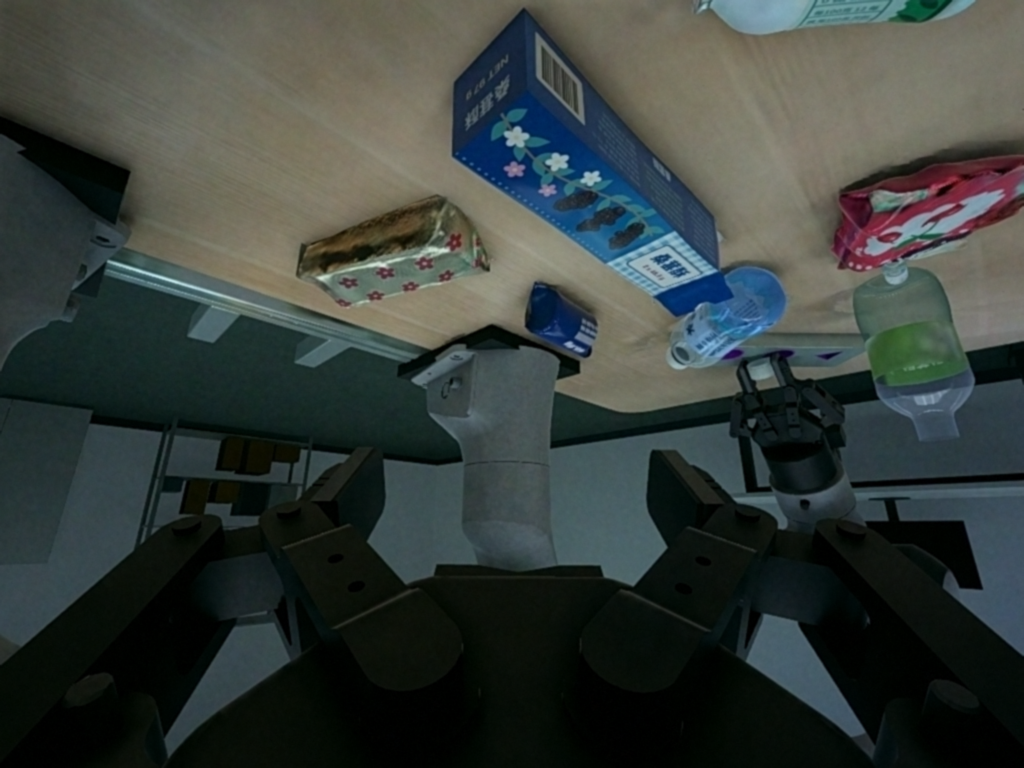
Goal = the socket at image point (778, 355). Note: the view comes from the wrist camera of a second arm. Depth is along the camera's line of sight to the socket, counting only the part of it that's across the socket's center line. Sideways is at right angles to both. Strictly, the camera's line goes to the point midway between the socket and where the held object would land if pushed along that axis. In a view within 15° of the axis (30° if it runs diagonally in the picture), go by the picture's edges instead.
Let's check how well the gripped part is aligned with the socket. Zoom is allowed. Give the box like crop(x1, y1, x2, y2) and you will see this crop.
crop(710, 300, 830, 420)
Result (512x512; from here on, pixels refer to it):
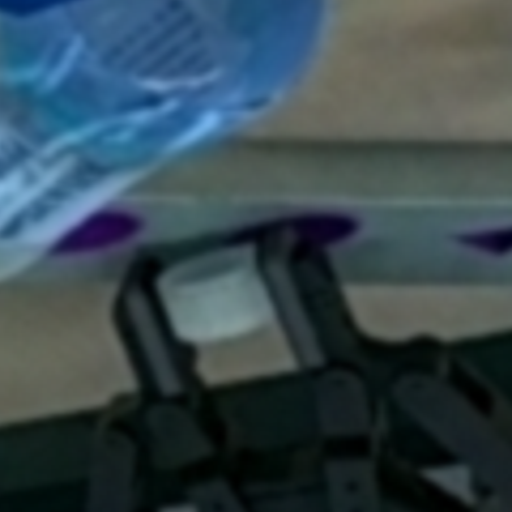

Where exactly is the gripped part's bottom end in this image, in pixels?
x=211, y=265

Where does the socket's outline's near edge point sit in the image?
x=289, y=217

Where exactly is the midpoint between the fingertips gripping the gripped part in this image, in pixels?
x=211, y=274

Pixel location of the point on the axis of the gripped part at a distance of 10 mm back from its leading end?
x=223, y=296

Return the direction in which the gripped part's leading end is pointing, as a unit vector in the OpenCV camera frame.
[-0.40, -0.91, -0.12]

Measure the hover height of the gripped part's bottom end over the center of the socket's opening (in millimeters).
9 mm

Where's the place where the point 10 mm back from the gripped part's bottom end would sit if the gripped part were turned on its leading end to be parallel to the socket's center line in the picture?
x=217, y=297

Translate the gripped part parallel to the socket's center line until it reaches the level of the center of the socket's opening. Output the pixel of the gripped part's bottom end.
x=206, y=237

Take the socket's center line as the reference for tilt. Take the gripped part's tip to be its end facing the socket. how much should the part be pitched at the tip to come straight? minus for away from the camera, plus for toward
-34°

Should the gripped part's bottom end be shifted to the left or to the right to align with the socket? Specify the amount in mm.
Right, 21 mm

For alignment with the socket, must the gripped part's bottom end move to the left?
No

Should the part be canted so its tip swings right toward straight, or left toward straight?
Right

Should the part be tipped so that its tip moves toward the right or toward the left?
Its tip should move toward the right.
